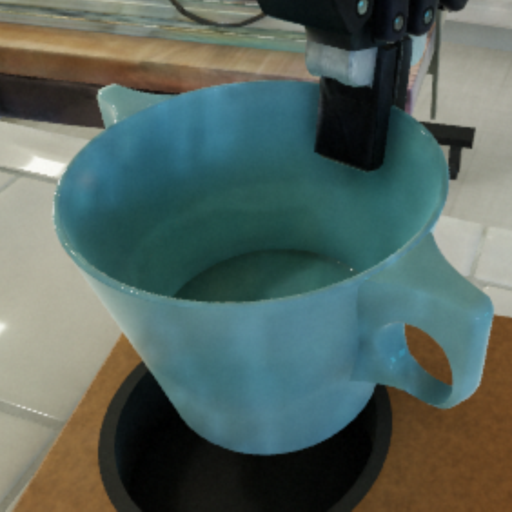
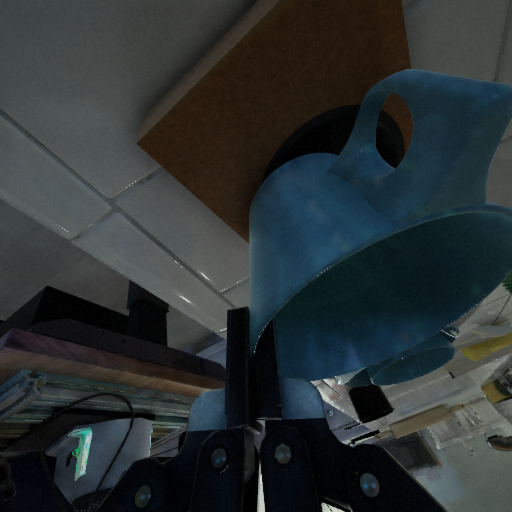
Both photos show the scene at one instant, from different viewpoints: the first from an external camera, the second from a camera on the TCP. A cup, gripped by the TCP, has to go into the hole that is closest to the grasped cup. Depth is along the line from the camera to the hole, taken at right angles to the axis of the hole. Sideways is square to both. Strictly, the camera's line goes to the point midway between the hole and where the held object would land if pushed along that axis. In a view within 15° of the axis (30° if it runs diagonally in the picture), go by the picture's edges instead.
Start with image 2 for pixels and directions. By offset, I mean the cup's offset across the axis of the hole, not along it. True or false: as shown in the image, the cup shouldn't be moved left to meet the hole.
True
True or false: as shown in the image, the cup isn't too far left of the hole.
False
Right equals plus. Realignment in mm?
17 mm
